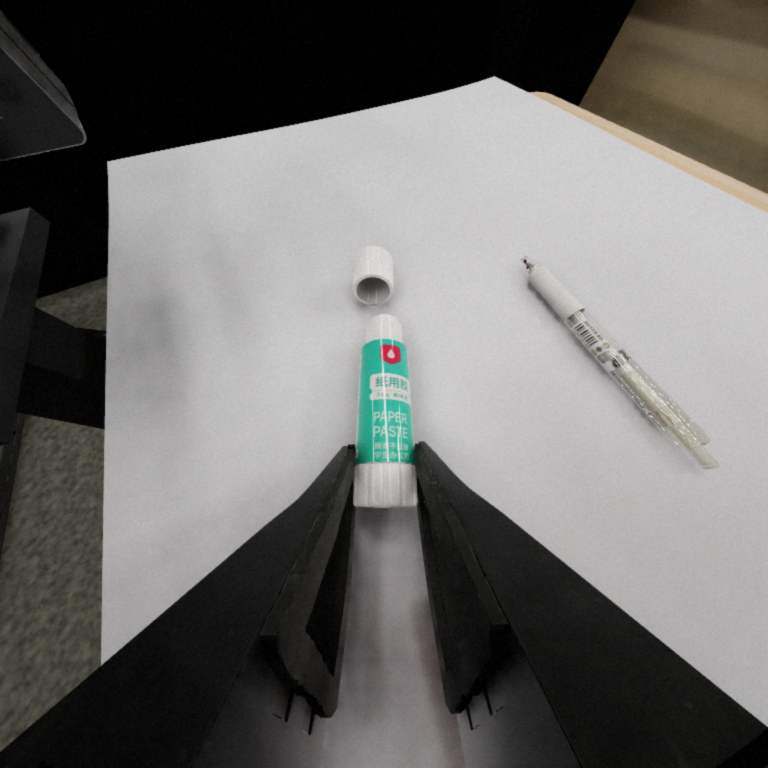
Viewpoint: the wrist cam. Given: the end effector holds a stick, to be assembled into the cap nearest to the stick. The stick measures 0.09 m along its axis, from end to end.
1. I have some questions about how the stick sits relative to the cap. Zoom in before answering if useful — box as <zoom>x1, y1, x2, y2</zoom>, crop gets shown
<zoom>280, 200, 530, 450</zoom>
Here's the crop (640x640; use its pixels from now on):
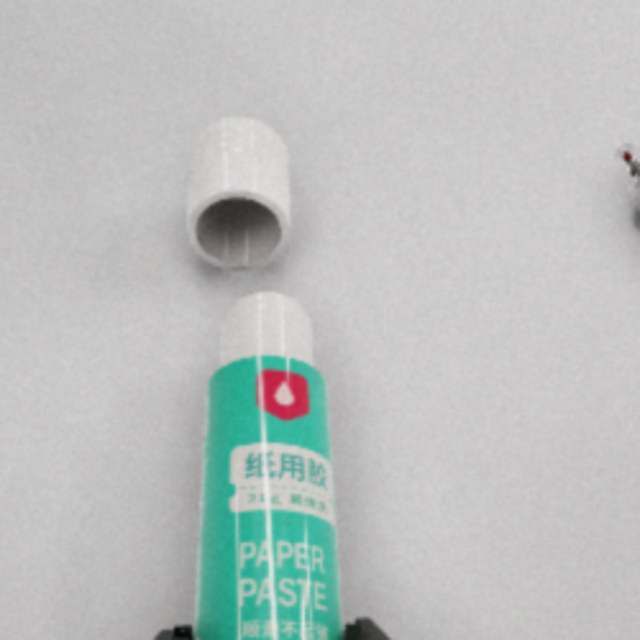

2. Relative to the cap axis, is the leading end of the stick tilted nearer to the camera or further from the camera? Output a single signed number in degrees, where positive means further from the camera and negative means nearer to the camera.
2.6

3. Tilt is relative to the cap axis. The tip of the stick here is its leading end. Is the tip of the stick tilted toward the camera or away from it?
away

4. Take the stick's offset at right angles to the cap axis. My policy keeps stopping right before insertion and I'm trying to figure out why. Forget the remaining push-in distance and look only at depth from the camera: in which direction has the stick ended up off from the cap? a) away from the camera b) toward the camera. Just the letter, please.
b

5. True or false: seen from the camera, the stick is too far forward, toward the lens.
True

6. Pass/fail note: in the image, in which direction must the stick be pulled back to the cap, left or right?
Left

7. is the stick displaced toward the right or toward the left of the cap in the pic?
toward the right

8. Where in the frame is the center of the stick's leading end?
(266, 320)

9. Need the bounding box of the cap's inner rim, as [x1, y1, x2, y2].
[195, 197, 281, 265]

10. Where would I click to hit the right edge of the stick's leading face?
(306, 320)

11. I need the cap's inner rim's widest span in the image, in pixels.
86

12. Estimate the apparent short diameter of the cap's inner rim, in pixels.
67

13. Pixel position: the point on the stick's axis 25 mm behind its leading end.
(267, 417)

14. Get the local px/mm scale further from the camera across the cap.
3.2

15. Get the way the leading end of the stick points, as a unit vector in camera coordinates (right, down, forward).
[-0.01, -0.89, 0.45]

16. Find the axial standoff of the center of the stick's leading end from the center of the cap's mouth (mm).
28.0

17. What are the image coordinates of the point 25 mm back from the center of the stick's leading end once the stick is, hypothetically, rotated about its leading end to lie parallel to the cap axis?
(267, 419)

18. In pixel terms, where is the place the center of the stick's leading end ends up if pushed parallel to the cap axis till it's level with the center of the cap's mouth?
(265, 226)
